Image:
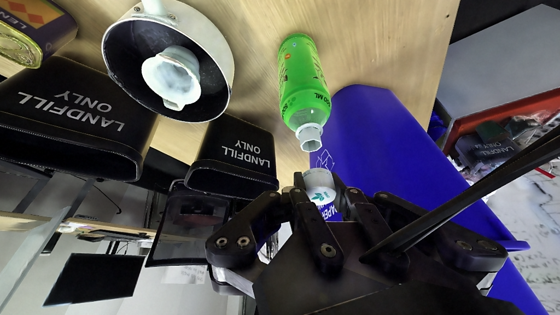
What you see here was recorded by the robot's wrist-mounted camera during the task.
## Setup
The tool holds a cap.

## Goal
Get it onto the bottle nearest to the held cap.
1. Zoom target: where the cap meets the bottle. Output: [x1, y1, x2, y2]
[250, 80, 370, 200]
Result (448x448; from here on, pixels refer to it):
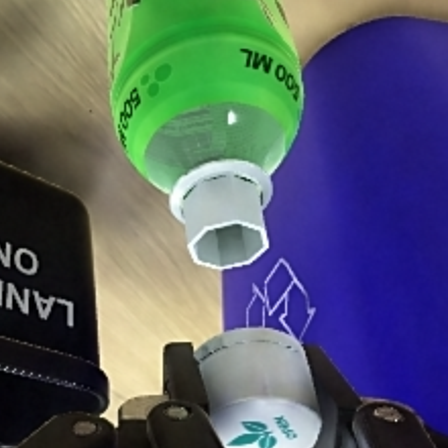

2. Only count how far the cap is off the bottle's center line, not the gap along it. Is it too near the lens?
Yes

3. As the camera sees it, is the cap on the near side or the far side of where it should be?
the near side

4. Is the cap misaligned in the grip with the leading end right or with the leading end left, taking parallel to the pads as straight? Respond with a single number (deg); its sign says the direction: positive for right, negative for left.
0

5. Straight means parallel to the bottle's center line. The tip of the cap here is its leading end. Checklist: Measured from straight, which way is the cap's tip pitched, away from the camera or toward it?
The tip is pitched 13° away from the camera.

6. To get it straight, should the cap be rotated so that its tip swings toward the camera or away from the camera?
Toward the camera

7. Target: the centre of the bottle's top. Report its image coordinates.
(228, 246)

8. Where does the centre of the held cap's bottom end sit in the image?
(245, 365)

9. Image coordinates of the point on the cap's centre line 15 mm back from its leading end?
(254, 415)

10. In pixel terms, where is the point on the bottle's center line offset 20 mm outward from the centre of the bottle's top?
(237, 303)

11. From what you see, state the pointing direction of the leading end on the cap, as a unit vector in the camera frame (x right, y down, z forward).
[0.01, -0.70, 0.72]

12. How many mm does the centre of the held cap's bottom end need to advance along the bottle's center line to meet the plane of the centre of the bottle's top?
42 mm

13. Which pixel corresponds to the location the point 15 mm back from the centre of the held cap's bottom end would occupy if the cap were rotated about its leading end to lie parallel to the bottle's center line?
(254, 421)

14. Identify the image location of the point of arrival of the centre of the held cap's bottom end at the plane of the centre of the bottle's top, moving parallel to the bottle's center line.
(225, 234)

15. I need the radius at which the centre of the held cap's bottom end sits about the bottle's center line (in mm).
6
